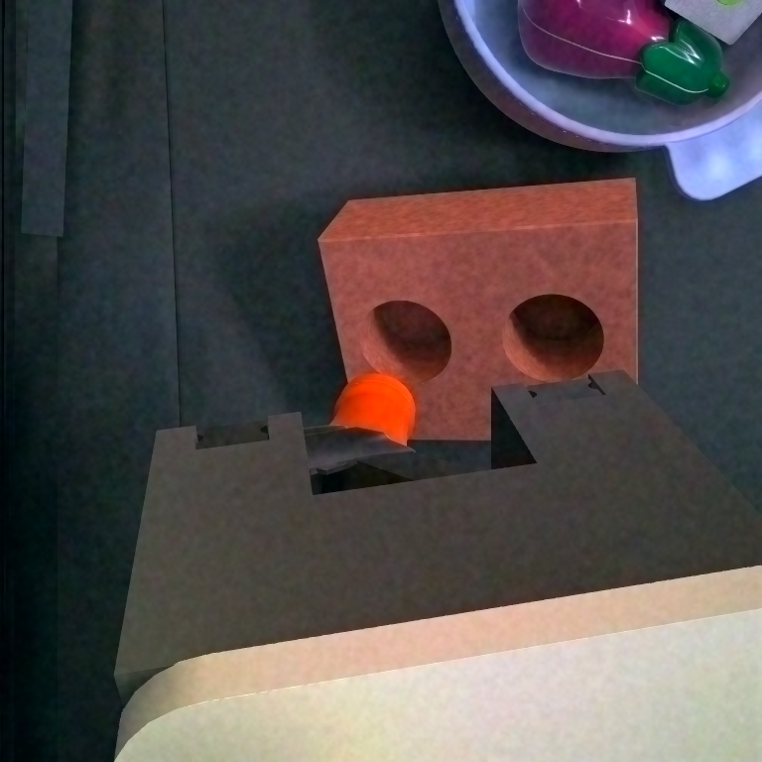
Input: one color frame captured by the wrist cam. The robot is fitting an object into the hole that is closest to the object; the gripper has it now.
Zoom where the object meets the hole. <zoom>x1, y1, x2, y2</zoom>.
<zoom>300, 260, 520, 480</zoom>
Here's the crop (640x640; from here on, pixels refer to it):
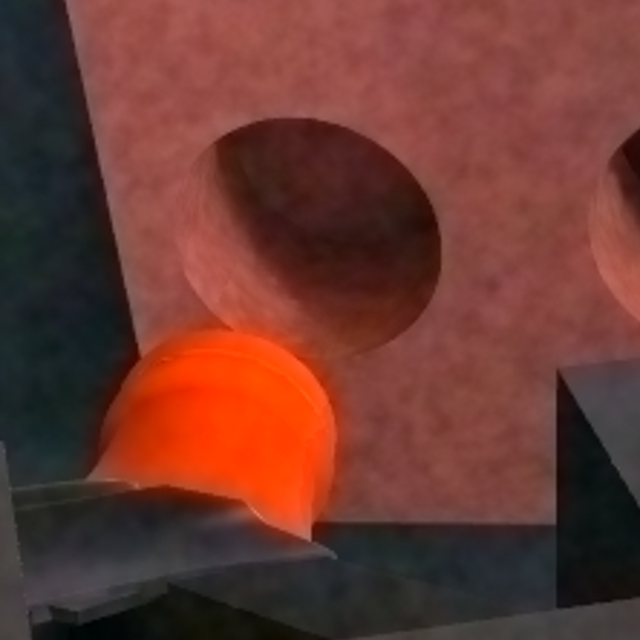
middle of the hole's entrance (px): (306, 241)
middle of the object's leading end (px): (226, 425)
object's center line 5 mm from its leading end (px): (217, 452)
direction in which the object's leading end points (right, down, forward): [0.15, -0.46, 0.88]
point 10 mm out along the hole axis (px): (284, 290)
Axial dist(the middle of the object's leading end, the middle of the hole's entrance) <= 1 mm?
no
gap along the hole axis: 37 mm
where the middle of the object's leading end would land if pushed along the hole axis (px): (313, 228)
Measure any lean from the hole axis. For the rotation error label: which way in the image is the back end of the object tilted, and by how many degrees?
Right, 3.3°
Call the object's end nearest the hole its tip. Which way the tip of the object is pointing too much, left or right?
It points too much to the left.
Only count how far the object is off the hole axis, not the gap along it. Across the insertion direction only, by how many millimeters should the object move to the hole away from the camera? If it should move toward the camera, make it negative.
+2 mm
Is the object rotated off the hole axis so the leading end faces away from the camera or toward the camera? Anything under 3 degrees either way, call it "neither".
away
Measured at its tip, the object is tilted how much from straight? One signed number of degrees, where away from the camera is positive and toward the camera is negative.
+6.3°
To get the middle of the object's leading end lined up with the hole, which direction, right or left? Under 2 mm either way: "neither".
neither
